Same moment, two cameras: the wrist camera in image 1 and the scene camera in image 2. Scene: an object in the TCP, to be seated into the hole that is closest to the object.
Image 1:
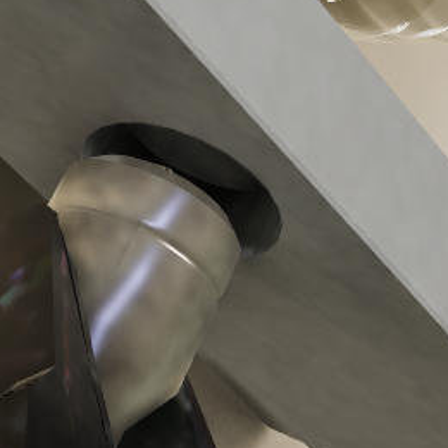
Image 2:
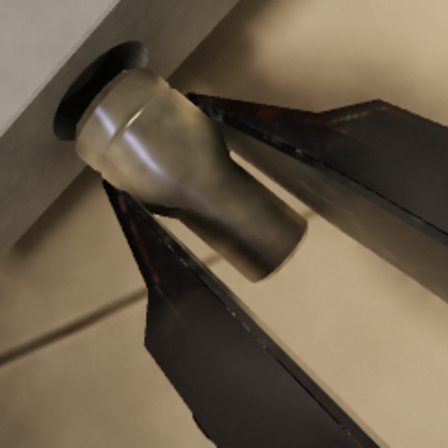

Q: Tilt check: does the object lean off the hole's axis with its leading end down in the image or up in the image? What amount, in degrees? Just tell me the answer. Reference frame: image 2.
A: 4 degrees down
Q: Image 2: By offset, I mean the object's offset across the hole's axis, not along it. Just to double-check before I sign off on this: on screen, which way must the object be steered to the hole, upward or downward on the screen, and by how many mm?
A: Upward, 1.2 mm
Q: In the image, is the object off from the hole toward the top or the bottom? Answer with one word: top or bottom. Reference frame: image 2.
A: bottom
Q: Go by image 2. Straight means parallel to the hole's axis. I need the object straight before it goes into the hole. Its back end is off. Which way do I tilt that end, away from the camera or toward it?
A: Toward the camera.
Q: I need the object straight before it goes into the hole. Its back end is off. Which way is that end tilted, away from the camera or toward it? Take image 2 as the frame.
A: Away from the camera.
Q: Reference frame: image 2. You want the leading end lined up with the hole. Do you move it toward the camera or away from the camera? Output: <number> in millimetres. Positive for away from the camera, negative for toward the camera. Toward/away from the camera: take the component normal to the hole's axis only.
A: -1.2
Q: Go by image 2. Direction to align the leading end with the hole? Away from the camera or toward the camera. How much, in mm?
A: 1.2 mm toward
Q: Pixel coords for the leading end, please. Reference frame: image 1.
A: (158, 199)
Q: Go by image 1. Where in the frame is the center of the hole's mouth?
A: (178, 193)
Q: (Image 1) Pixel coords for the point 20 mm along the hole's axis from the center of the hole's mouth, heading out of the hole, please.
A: (105, 346)
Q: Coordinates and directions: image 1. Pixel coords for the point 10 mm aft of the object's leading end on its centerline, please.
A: (119, 276)
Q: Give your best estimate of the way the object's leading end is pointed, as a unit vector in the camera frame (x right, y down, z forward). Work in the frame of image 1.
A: [0.45, -0.79, 0.41]
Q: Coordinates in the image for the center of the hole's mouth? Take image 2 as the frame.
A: (102, 94)
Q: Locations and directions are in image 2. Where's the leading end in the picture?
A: (106, 106)
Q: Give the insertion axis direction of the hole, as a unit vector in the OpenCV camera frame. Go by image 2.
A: [-0.68, -0.69, 0.24]
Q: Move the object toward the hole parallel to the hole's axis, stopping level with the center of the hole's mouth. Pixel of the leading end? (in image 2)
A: (100, 100)
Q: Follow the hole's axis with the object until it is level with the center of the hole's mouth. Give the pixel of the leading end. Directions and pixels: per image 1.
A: (164, 188)
